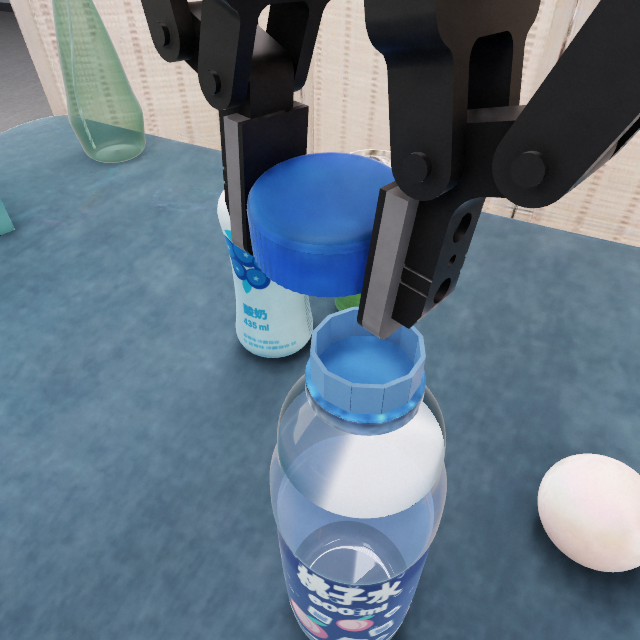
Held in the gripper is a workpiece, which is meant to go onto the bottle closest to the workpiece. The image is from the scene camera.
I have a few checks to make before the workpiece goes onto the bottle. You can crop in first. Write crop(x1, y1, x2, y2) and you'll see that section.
crop(140, 140, 430, 430)
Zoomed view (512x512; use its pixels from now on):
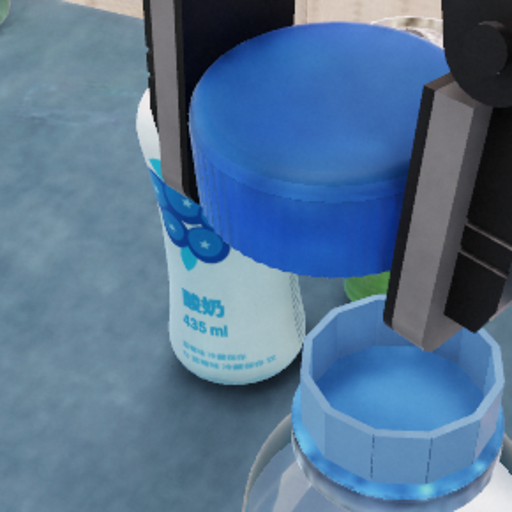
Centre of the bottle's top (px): (401, 360)
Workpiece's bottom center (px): (336, 181)
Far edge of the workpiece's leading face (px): (344, 102)
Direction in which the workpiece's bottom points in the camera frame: [0.02, 0.67, 0.74]
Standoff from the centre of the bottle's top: 32.5 mm
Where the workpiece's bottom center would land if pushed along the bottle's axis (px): (334, 341)

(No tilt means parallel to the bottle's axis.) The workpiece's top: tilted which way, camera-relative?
Toward the camera.

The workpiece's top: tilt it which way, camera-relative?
Away from the camera.

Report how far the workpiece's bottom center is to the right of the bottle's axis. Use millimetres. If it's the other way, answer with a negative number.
-11.6

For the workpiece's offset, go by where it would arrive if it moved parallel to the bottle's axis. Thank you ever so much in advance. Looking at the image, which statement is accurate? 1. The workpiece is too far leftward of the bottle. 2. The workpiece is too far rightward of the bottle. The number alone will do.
1

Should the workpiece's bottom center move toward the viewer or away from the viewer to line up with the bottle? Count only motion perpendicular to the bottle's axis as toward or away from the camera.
Toward

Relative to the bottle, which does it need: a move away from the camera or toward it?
toward
